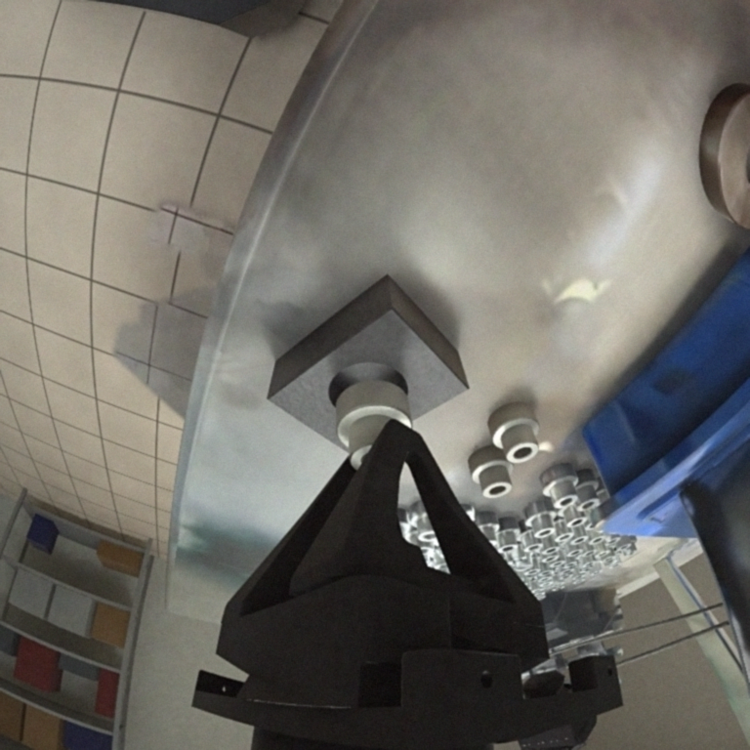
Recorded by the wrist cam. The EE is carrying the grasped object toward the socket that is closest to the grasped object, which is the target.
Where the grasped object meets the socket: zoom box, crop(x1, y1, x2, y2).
crop(290, 330, 450, 490)
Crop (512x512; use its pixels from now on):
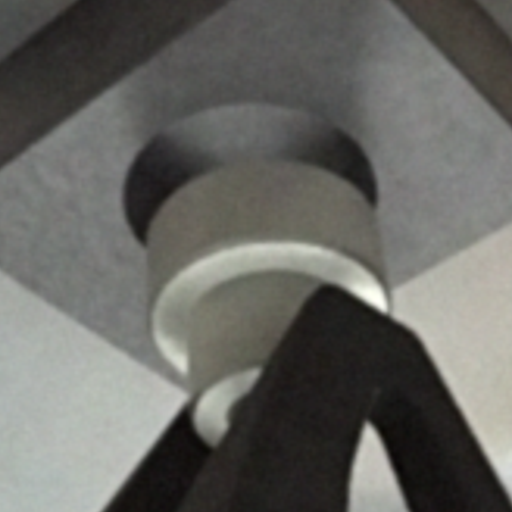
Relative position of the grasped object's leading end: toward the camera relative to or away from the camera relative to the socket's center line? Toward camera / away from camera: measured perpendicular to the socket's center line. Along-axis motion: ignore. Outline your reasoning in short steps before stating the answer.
Leading end at (263, 246), socket at (250, 202)
Gap along the axis ≈ 10.3 mm
Pushed straight in, it lands at (261, 188)
Its miss has a component of 12.7 px toward the camera
Scale that way ≈ 5.38 px/mm
Offset = 12.7 / 5.38 = 2.4 mm
=> toward
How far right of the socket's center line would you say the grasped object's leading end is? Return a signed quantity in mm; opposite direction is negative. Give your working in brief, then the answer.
Leading end at (263, 246), socket at (250, 202)
Gap along the axis ≈ 10.3 mm
Pushed straight in, it lands at (261, 188)
Its miss has a component of 11.0 px right
Scale that way ≈ 7.57 px/mm
Offset = 11.0 / 7.57 = 1.5 mm
=> 1.5
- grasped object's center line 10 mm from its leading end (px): (268, 307)
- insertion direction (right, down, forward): [-0.04, -0.67, 0.74]
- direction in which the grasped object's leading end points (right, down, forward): [-0.07, -0.67, 0.74]
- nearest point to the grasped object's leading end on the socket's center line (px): (252, 259)
